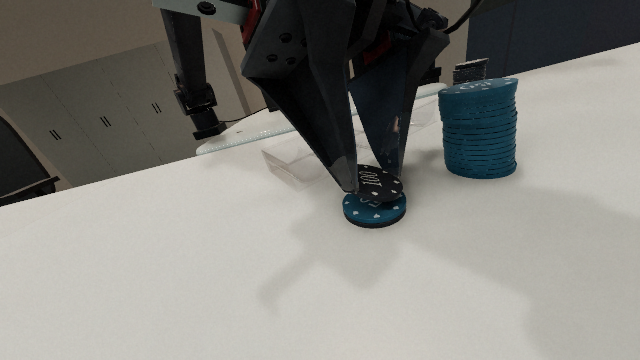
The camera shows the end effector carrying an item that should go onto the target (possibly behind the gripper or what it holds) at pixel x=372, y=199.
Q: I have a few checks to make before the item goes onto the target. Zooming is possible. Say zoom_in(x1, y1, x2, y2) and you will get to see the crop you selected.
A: zoom_in(320, 120, 450, 250)
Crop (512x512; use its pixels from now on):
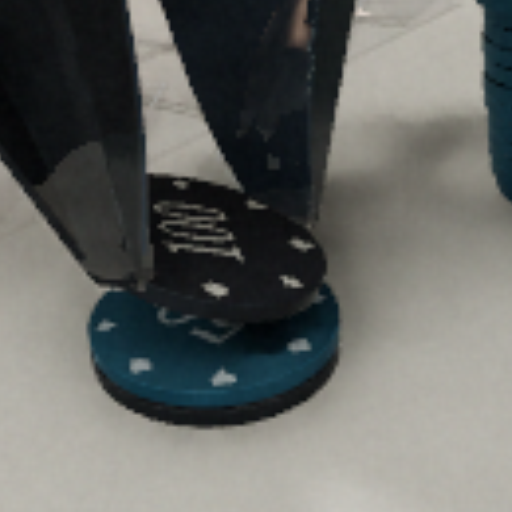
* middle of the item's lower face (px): [192, 246]
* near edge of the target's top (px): [218, 391]
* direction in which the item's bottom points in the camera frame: [-0.12, 0.86, 0.50]
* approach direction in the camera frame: [0.23, 0.87, 0.44]
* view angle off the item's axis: 62°
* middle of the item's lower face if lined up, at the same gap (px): [199, 249]
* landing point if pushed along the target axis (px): [200, 308]
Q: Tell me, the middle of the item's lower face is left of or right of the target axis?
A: left
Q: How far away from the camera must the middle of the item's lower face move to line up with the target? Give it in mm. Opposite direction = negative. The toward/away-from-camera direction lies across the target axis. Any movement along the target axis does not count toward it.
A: -1.2
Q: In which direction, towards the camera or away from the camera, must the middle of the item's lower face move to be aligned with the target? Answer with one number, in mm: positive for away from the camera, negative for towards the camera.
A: -1.2
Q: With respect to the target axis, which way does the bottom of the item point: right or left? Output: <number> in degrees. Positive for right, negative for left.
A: -20
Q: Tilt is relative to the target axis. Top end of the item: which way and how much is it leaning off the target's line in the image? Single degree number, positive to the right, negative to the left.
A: 20°
